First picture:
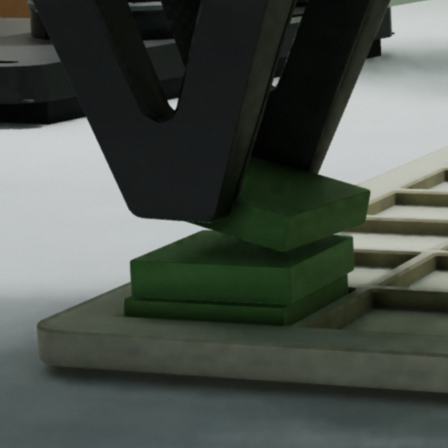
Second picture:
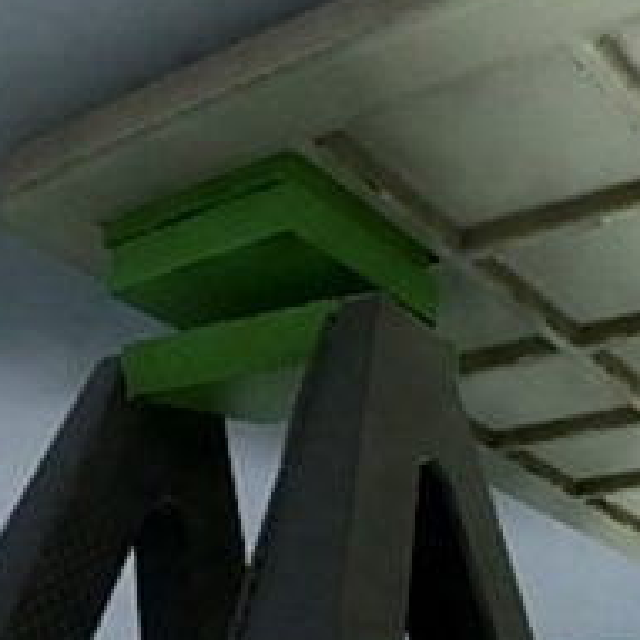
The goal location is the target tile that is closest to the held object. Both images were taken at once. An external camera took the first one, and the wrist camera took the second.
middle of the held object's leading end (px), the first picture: [252, 215]
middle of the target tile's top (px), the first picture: [243, 247]
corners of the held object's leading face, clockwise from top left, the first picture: [134, 206], [225, 180], [366, 223], [282, 253]
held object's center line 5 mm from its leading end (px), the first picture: [257, 182]
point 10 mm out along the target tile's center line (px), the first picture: [240, 179]
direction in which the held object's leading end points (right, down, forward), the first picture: [-0.16, 0.95, 0.28]
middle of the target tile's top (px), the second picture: [272, 310]
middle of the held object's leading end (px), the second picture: [293, 343]
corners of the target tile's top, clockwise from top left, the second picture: [100, 293], [288, 227], [441, 327], [259, 374]
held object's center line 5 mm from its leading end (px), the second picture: [296, 392]
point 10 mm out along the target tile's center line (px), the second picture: [265, 400]
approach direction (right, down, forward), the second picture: [0.04, -0.94, 0.35]
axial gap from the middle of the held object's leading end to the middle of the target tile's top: 4 mm
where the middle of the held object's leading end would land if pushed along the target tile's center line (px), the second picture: [296, 305]
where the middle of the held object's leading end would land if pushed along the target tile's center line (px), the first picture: [253, 243]
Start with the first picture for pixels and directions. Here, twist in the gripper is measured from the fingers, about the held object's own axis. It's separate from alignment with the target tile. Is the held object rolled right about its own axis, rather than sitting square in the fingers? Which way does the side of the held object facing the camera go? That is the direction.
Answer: no
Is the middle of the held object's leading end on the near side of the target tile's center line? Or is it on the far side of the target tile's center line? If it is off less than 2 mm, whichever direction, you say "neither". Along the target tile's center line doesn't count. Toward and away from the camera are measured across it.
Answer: far side
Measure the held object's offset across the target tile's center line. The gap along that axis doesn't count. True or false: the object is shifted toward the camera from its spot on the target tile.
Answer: False
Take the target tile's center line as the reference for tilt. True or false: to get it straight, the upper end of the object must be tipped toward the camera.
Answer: False
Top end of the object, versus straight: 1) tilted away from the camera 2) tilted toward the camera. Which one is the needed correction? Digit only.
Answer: 1
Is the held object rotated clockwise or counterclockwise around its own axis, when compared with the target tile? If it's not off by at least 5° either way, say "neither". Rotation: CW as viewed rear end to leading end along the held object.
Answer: clockwise
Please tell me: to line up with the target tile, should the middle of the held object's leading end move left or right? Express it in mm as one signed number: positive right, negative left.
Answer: -2
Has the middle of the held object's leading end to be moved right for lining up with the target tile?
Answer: no
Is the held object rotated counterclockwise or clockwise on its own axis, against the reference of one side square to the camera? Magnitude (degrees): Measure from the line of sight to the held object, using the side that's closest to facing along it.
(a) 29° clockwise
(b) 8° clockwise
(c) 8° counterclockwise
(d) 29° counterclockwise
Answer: a
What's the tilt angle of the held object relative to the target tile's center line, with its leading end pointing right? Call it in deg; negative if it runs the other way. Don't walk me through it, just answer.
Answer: -11
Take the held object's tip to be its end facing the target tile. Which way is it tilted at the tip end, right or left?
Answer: left
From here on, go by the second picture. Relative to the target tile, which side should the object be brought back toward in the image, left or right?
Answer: Left
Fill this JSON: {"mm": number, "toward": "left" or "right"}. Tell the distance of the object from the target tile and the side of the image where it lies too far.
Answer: {"mm": 2, "toward": "right"}
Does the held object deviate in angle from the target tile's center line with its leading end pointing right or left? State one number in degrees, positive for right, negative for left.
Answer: -7
